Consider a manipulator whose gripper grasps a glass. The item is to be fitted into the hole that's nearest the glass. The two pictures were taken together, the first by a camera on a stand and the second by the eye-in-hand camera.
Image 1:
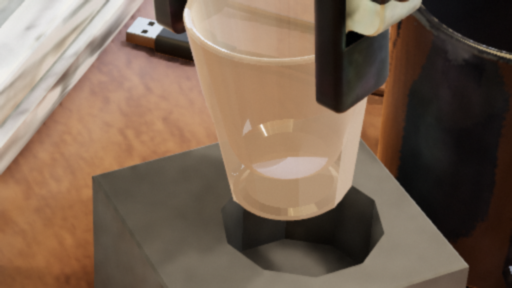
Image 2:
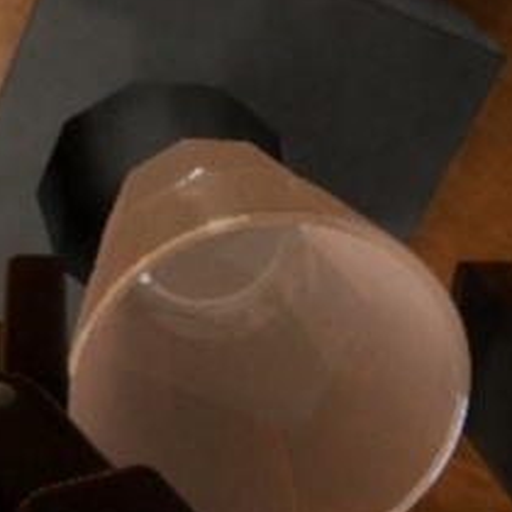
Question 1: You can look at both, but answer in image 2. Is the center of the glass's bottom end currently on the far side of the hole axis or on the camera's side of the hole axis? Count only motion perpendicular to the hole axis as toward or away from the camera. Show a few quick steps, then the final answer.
Image 2: leading end at (205, 230), hole at (166, 203)
Image 1: leading end at (289, 185), hole at (302, 221)
Let g be the gap along the axis, d the offset away from image 2's camera, and s the offset to the right in image 2
s ≈ 6.6 mm
In image 2 it looks 5.0 mm out along the axis: 0.37 g + 0.93 d - 0.04 s = 5.0
In image 1 it looks 10.2 mm out along the axis: 0.76 g + 0.55 d + 0.35 s = 10.2
Solving: g = 8.8 mm, d = 2.1 mm
=> far side
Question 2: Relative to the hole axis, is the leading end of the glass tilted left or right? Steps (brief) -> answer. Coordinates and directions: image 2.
Leading end at (205, 230)
50 mm back along its center line: (255, 366)
If it were straight, that would be at (220, 372)
The difference has a component of 35.4 px right
At about 7.28 px/mm, that's 35.4 / 7.28 = 4.9 mm
Its back end leans asin(4.9 / 50) = 6° that way, so its leading end points left
=> left
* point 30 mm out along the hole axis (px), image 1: (308, 140)
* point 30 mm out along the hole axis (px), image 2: (169, 272)
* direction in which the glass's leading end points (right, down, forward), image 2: [-0.05, -0.35, 0.94]
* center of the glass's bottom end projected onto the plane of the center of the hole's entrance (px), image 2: (203, 211)
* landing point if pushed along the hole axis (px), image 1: (288, 208)
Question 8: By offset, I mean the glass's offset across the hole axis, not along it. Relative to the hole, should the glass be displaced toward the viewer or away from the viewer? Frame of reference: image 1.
Toward the viewer
